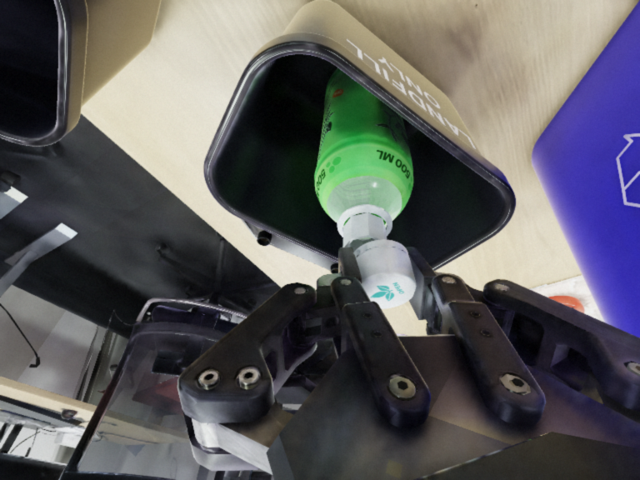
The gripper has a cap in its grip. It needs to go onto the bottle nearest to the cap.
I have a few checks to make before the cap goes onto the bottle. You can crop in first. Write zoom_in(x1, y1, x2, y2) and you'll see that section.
zoom_in(310, 210, 450, 350)
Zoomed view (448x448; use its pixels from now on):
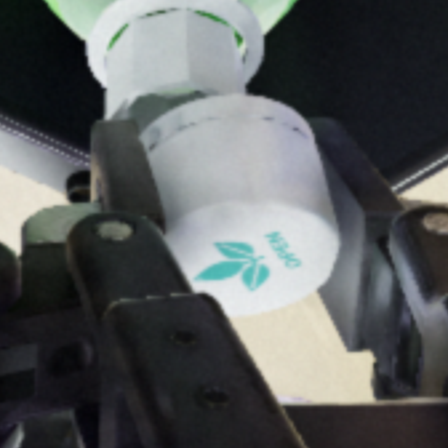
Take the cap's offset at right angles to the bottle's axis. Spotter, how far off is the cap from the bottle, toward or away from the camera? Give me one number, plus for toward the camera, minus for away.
+3.3 mm
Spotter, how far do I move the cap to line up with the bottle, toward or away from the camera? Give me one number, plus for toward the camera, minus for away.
-3.3 mm
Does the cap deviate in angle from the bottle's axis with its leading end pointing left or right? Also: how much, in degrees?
left, 5°
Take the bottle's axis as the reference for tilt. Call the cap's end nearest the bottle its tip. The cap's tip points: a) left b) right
a
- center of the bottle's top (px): (177, 129)
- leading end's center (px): (220, 157)
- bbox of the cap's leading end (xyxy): [128, 93, 313, 213]
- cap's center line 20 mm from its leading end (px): (240, 260)
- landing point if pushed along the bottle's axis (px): (217, 115)
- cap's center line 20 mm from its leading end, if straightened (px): (227, 262)
